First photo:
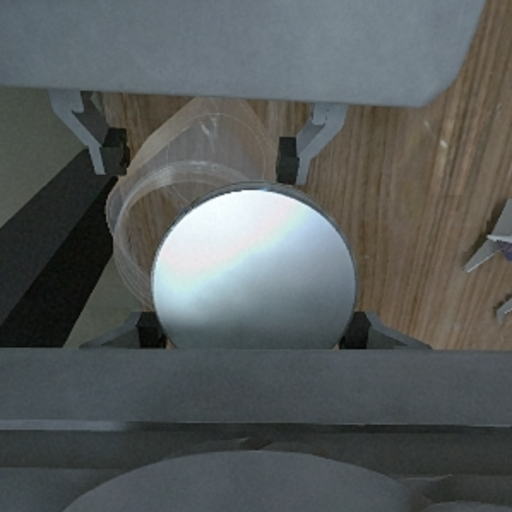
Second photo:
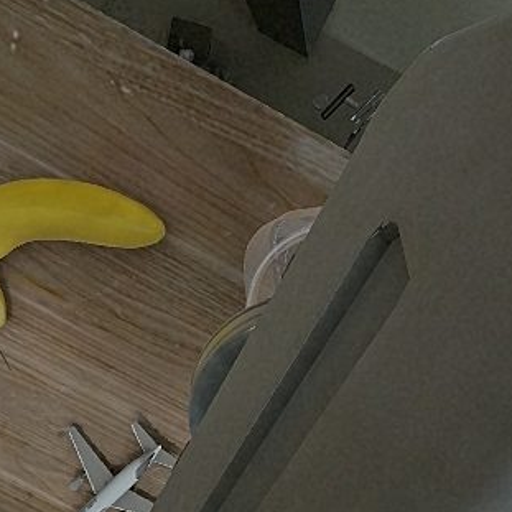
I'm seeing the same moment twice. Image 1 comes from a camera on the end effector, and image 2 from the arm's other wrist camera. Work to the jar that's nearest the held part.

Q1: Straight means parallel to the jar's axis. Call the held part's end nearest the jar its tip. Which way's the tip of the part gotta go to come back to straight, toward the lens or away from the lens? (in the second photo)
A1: Away

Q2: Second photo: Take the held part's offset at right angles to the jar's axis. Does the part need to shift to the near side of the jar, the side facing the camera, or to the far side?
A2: near

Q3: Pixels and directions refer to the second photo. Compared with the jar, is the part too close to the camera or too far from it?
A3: Too far

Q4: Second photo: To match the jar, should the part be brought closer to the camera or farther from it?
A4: Closer

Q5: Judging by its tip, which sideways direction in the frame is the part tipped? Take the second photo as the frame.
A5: Left

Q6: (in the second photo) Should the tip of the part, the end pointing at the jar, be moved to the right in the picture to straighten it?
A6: Yes

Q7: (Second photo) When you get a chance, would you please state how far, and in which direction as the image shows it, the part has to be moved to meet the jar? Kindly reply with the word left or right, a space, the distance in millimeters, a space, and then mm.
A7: right 12.6 mm

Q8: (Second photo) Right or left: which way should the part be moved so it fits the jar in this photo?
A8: right
